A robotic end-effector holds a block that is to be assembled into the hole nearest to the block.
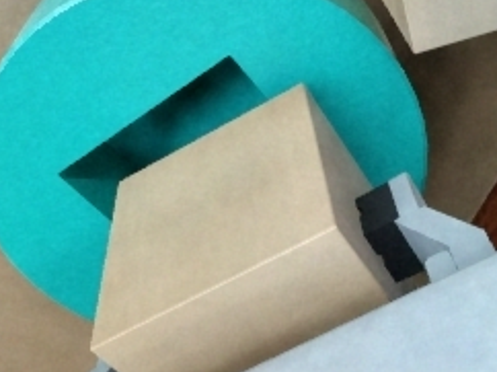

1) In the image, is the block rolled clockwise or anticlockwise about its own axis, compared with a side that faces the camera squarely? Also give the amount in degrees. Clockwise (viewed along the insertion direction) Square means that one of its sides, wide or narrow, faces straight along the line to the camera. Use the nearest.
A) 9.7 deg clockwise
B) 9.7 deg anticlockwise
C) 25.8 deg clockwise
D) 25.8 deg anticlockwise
D

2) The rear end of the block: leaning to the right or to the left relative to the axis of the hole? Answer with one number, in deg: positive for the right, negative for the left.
1.4

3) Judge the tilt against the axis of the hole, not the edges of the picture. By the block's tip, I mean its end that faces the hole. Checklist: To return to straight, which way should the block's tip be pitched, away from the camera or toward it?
The tip should be pitched 3.3° away from the camera.

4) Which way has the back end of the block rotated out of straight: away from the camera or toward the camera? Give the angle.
Away from the camera, 3.3°

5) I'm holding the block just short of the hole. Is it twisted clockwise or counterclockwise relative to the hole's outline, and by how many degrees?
Clockwise, 5.4 degrees.

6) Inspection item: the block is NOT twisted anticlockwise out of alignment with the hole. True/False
True

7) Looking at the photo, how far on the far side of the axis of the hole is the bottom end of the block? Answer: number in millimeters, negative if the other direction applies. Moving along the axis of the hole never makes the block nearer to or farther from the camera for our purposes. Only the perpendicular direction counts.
3.0

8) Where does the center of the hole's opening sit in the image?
[209, 185]

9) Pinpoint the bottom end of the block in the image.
[262, 199]

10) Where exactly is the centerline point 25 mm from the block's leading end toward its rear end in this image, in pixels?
[269, 259]

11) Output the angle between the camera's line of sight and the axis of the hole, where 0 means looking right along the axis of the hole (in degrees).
35.2 deg

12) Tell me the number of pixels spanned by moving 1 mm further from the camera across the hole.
2.7

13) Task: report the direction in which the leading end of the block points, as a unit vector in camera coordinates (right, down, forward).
[-0.14, -0.54, 0.83]

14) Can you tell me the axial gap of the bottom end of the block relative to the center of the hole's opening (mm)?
4.0 mm

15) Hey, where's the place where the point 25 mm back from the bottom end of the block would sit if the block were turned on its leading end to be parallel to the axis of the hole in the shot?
[266, 255]

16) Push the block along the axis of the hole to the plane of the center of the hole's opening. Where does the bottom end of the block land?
[261, 191]
